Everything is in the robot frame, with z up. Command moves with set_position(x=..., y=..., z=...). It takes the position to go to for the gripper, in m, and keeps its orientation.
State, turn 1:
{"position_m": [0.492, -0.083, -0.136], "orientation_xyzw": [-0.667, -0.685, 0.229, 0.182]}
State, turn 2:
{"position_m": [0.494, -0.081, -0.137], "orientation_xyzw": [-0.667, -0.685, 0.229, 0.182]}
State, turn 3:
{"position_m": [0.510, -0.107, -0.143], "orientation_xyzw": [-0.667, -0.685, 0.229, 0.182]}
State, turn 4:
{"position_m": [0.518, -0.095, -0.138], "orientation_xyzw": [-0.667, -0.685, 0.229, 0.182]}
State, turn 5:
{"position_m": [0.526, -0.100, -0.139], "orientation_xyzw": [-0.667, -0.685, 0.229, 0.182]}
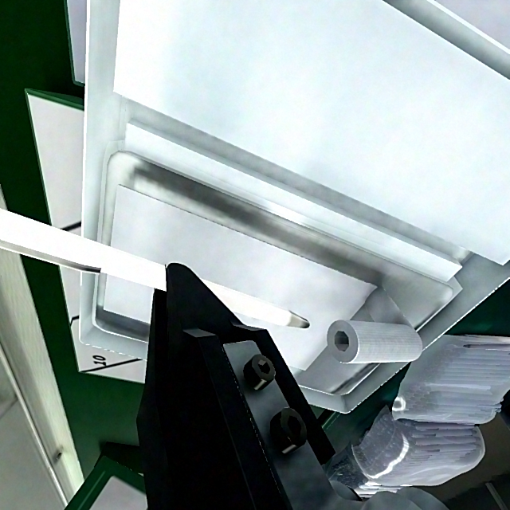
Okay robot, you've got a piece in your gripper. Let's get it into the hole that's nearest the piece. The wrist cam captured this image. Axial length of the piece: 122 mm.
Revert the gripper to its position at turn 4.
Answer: set_position(x=0.518, y=-0.095, z=-0.138)

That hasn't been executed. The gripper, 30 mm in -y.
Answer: set_position(x=0.526, y=-0.130, z=-0.139)
